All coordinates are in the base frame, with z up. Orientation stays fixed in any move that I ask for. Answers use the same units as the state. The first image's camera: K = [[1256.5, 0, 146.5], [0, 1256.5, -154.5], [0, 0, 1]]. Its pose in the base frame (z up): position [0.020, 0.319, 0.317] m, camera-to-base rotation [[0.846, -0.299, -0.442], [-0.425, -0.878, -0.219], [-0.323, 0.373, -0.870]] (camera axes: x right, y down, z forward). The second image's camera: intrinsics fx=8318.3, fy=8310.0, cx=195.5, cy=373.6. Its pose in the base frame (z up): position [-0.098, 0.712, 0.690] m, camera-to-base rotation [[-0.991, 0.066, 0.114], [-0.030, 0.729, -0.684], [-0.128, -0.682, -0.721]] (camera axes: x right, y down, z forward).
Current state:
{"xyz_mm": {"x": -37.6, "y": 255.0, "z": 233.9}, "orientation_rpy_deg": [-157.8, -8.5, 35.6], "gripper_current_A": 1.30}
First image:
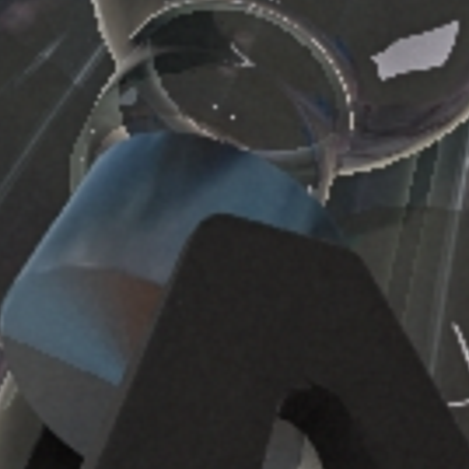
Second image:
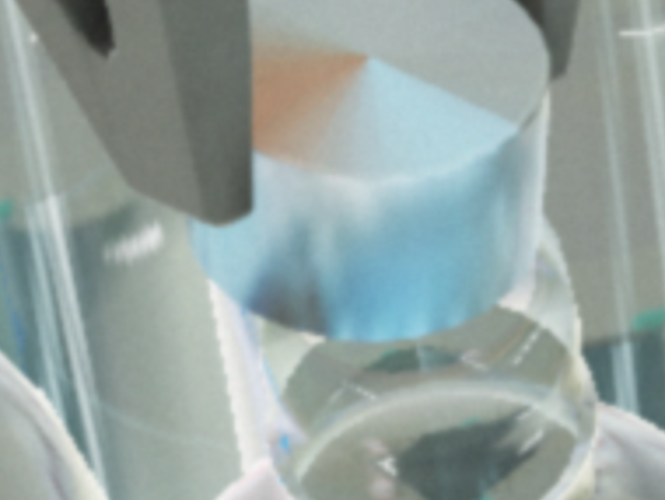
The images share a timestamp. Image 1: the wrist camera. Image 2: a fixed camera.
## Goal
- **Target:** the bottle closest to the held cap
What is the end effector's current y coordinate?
255.0

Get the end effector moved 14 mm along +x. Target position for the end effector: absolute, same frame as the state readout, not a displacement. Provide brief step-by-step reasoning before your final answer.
Now at {"x": -37.6, "y": 255.0, "z": 233.9}
Move by {"x": 14.0, "y": 0.0, "z": 0.0}
x: -37.6 + 14.0 = -23.6
y: 255.0 + 0.0 = 255.0
z: 233.9 + 0.0 = 233.9
So: {"x": -23.6, "y": 255.0, "z": 233.9}

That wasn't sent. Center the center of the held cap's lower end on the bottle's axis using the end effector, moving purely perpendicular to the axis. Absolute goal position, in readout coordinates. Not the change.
{"x": -40.9, "y": 258.0, "z": 233.9}
